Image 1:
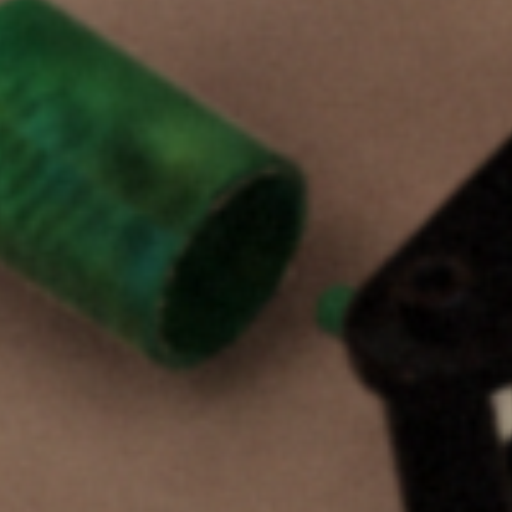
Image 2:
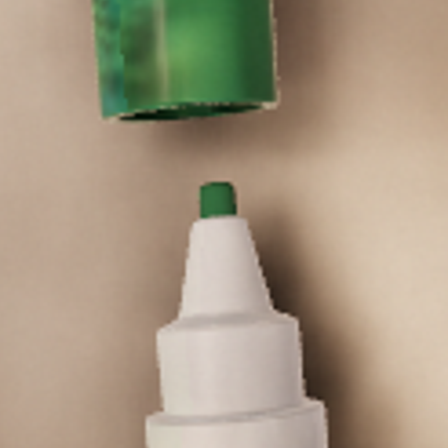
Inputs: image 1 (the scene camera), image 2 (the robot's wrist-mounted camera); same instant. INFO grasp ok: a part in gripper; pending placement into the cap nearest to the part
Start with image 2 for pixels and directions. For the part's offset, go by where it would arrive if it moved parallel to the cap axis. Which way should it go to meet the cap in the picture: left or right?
Left
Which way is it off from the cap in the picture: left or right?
Right
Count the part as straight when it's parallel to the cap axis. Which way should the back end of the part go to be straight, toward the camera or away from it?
Away from the camera, by 10°.
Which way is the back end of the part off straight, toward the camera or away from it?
Toward the camera, by 10°.
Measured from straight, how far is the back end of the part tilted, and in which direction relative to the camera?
10°, toward the camera
